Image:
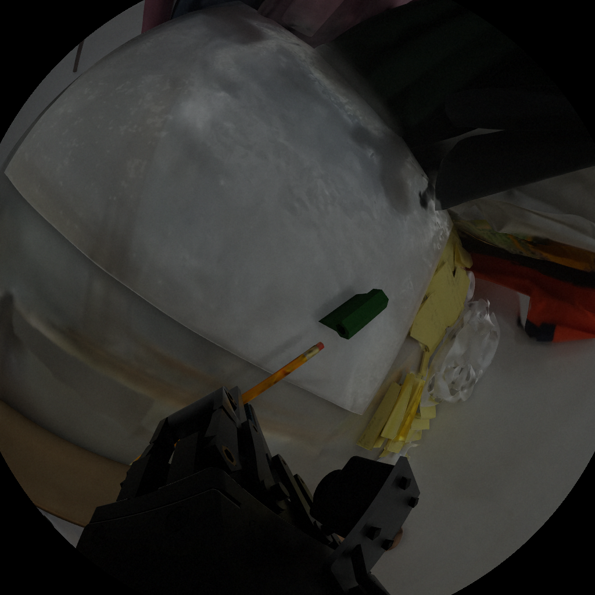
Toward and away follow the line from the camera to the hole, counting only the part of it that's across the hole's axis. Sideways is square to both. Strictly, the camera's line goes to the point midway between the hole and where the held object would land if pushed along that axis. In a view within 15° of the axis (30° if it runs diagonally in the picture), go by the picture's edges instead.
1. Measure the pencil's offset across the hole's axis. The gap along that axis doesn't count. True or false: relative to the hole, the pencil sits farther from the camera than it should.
True
